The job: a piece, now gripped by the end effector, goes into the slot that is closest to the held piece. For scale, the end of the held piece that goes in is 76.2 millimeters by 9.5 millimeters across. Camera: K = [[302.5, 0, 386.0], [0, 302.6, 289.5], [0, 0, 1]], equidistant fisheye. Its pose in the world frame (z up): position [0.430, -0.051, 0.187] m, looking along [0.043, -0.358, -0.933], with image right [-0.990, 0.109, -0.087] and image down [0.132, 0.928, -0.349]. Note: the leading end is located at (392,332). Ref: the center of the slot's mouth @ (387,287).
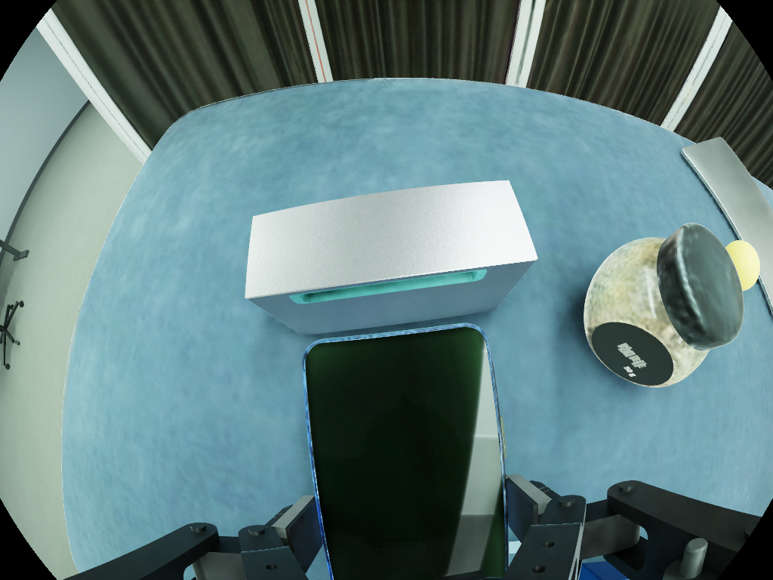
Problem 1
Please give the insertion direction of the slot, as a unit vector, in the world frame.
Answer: [0.00, -1.00, 0.00]
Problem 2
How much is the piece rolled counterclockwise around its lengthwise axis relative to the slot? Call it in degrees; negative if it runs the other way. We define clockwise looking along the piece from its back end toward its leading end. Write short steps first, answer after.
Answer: Across its leading end, its midline runs from (313,340) to (472,322)
Matched to the slot, that would run from (313,340) to (472,321)
So it's rolled about 1° clockwise
Answer: -1
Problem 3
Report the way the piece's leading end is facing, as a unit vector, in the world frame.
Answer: [-0.01, -1.00, 0.03]
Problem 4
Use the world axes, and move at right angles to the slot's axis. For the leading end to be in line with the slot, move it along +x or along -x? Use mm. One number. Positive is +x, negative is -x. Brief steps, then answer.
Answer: Move right ≈ 0.4 mm, along [-1.00, 0.00, -0.04]
Move to the far side ≈ 2.0 mm, along [0.04, 0.00, -1.00]
x: 0.4 × -1.0 + 2.0 × 0.04 = -0.3 mm
Answer: -0.3
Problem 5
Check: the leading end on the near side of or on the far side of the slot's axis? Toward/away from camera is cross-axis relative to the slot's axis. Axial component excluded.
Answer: near side
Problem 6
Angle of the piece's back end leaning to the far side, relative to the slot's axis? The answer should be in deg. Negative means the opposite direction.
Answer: 2
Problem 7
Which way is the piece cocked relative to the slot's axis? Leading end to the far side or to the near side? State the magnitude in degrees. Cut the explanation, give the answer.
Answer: near side, 2°
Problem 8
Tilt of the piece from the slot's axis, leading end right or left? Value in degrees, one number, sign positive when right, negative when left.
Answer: 0
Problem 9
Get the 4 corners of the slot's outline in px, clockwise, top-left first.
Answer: (297,294), (478,270), (473,280), (305,303)
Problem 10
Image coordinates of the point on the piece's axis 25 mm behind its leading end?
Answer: (399,394)
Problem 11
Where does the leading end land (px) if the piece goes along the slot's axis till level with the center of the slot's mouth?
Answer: (386,286)
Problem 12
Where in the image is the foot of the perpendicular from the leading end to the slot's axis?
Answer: (393,333)
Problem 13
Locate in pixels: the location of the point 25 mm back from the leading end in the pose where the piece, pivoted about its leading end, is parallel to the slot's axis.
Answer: (399,394)
